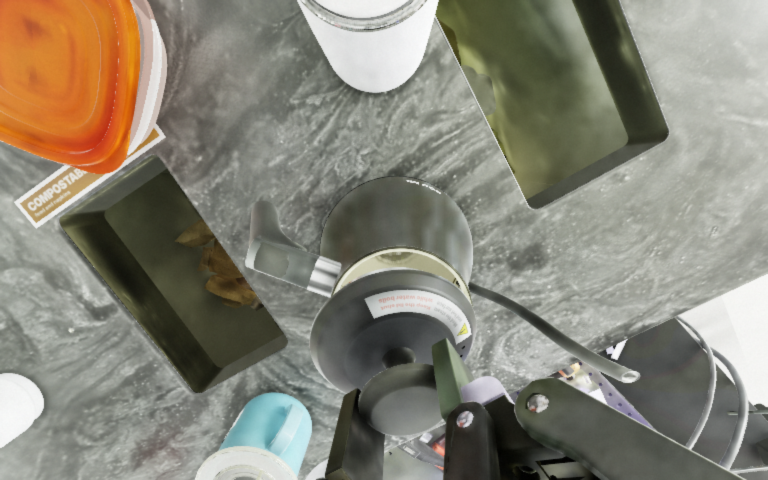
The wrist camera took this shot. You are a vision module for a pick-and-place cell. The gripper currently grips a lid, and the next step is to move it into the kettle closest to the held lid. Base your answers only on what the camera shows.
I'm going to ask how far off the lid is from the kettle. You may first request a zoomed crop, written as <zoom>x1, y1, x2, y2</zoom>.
<zoom>260, 160, 540, 440</zoom>
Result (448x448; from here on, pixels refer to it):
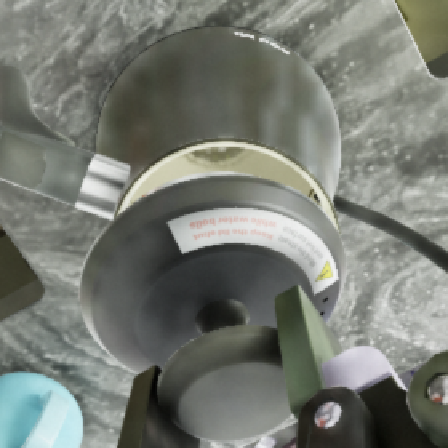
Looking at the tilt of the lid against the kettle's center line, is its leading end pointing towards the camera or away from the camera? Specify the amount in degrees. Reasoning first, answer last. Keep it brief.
If it were straight, the lid would be seen about 27° from end-on
It's seen about 44° from end-on
Its rear end leans 44 - 27 = 17° away from the camera, so its leading end points towards the camera
Answer: towards, 17 deg
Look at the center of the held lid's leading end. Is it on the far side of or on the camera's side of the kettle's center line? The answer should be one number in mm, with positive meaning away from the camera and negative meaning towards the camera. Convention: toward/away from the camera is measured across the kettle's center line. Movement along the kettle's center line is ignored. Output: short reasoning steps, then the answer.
Leading end at [210, 261], kettle at [225, 251]
Gap along the axis ≈ 14.1 mm
Pushed straight in, it lands at [210, 242]
Its miss has a component of 9.9 px towards the camera
Scale that way ≈ 2.66 px/mm
Offset = 9.9 / 2.66 = 3.7 mm
Answer: -3.7
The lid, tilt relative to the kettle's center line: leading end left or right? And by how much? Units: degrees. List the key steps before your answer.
Leading end at [210, 261]
30 mm back along its center line: [226, 340]
If it were straight, that would be at [210, 316]
The difference has a component of 15.2 px right
At about 3.8 px/mm, that's 15.2 / 3.8 = 4.0 mm
Its rear end leans asin(4.0 / 30) = 8° that way, so its leading end points left
Answer: left, 8 deg
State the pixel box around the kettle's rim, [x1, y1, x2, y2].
[117, 147, 334, 346]
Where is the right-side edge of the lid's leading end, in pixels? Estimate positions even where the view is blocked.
[314, 248]
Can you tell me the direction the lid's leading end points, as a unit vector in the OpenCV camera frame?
[-0.13, -0.46, 0.88]
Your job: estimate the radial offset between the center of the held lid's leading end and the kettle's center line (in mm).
6.3 mm
